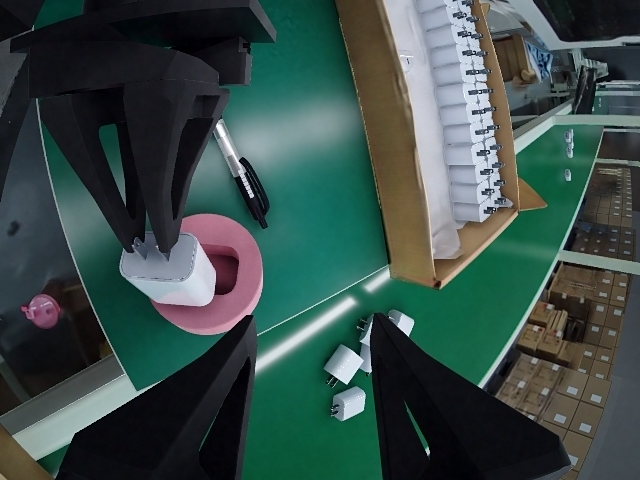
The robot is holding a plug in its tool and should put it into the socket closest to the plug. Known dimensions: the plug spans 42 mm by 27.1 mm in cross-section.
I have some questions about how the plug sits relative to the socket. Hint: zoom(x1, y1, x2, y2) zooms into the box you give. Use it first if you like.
zoom(70, 160, 290, 380)
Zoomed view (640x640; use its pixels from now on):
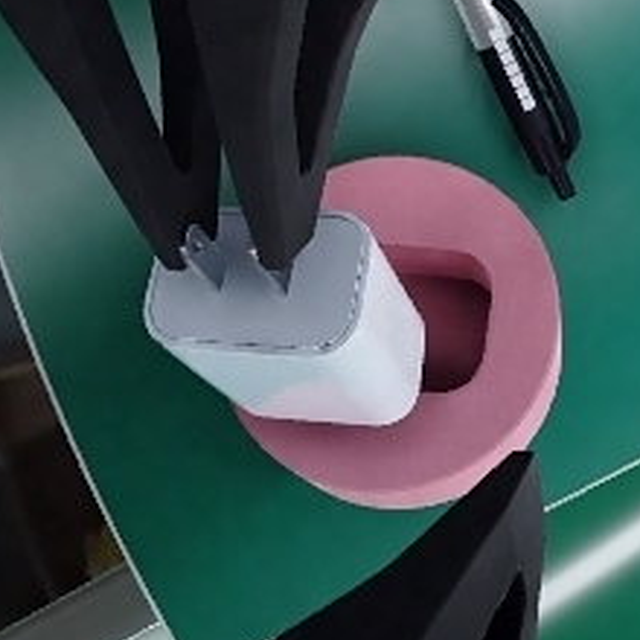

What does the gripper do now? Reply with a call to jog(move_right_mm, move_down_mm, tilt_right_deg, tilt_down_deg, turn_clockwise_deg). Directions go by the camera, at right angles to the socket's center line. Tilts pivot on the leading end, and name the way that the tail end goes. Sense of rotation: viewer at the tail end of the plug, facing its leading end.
jog(9.3, -12.5, 4, 1, 2)

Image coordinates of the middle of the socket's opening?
(381, 313)

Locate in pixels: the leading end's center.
(328, 360)

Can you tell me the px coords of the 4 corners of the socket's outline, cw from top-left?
(294, 234), (497, 253), (479, 397), (265, 373)

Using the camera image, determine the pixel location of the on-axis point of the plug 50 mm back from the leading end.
(236, 258)

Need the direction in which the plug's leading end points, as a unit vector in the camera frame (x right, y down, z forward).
[-0.07, 0.44, 0.89]

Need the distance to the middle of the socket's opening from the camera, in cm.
20.8 cm

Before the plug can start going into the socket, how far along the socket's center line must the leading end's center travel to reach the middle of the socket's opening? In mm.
3.5 mm

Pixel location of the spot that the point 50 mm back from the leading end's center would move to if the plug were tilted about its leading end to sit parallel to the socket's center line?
(254, 266)

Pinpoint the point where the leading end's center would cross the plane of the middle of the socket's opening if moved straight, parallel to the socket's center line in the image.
(332, 365)
